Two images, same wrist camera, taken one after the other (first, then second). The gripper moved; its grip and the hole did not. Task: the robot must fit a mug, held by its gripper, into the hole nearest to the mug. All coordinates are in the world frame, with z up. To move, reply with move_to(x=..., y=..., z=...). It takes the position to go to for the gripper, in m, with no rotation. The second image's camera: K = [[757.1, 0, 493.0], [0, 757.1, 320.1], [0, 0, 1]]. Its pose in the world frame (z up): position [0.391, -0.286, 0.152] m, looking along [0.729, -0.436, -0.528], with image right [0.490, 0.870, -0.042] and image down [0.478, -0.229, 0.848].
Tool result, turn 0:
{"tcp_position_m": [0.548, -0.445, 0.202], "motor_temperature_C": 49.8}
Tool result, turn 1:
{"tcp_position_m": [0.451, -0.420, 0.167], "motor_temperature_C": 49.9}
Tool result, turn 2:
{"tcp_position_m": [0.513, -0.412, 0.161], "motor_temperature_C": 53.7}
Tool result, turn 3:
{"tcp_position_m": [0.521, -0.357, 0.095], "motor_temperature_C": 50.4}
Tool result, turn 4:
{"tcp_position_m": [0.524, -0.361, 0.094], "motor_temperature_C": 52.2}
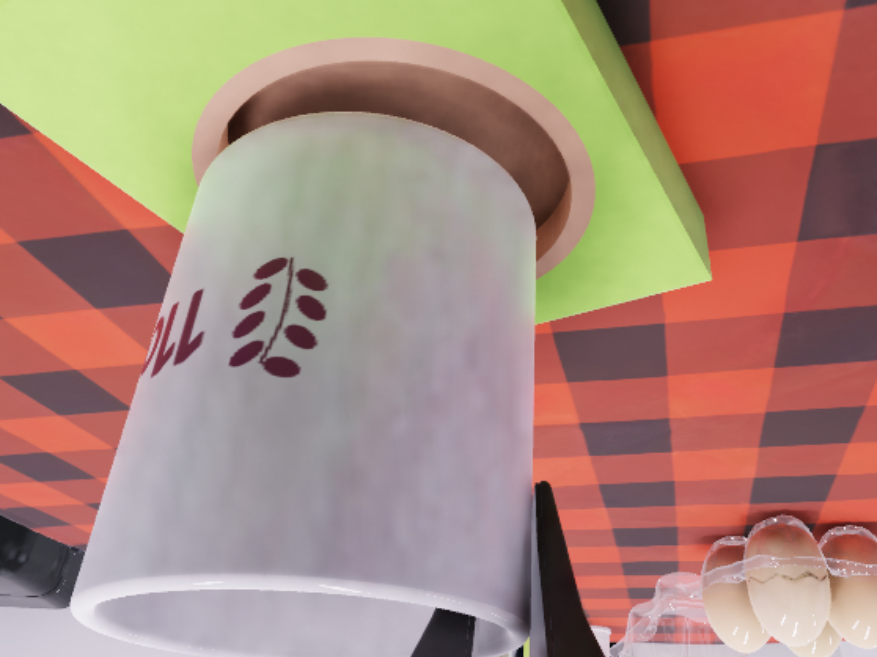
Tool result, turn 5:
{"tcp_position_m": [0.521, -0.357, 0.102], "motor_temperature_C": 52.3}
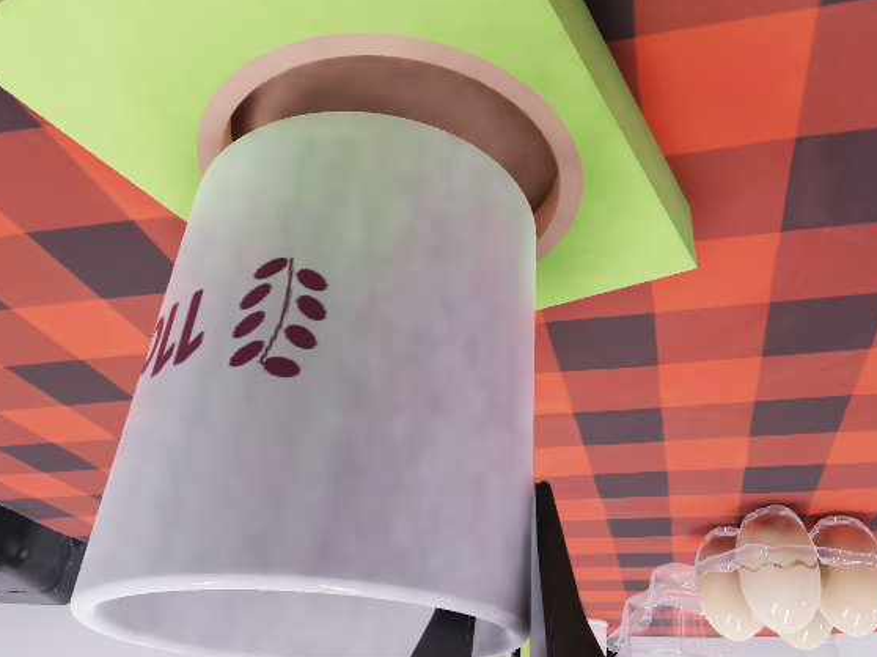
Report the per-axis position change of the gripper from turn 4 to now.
[-0.003, 0.004, 0.008]
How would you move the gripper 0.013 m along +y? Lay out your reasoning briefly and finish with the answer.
Now at [0.521, -0.357, 0.102]
Move by [0.000, 0.013, 0.000]
x: 0.521 + 0.000 = 0.521
y: -0.357 + 0.013 = -0.344
z: 0.102 + 0.000 = 0.102
Answer: move_to(x=0.521, y=-0.344, z=0.102)
